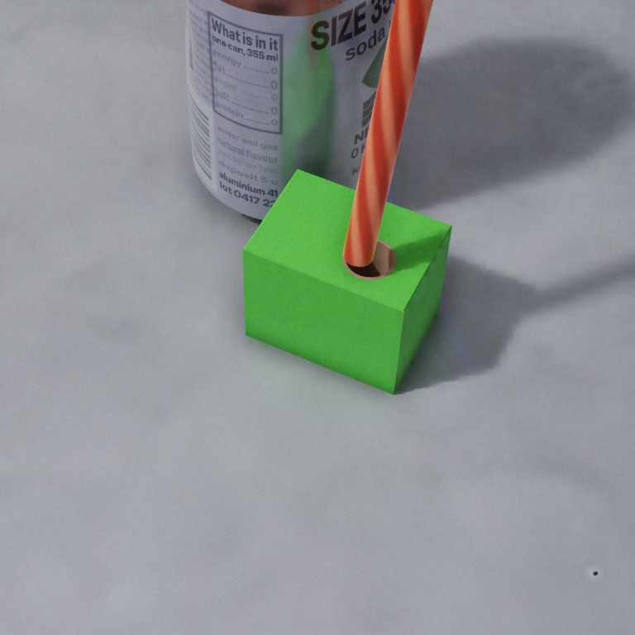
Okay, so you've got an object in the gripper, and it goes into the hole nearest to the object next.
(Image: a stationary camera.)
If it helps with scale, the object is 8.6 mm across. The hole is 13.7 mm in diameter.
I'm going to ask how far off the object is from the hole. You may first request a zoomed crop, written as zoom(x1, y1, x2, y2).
zoom(310, 190, 470, 350)
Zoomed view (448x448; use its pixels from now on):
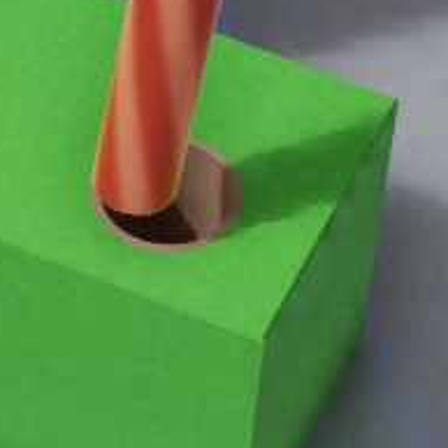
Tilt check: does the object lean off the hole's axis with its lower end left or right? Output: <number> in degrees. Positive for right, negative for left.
-6
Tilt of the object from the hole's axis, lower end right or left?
Left
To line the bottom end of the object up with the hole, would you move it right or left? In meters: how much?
Right, 0.0034 m
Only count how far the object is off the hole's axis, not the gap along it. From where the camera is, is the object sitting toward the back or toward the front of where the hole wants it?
front
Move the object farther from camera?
Yes
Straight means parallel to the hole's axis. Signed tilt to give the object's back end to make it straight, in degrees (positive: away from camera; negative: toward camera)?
-8°
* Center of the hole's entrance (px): [166, 192]
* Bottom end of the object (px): [133, 187]
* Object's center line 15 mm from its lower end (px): [158, 74]
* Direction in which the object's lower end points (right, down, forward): [-0.14, 0.69, 0.71]
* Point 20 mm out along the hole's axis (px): [178, 61]
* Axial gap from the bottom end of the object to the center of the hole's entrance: 0.0062 m
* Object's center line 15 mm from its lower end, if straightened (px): [141, 87]
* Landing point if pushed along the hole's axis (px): [130, 226]
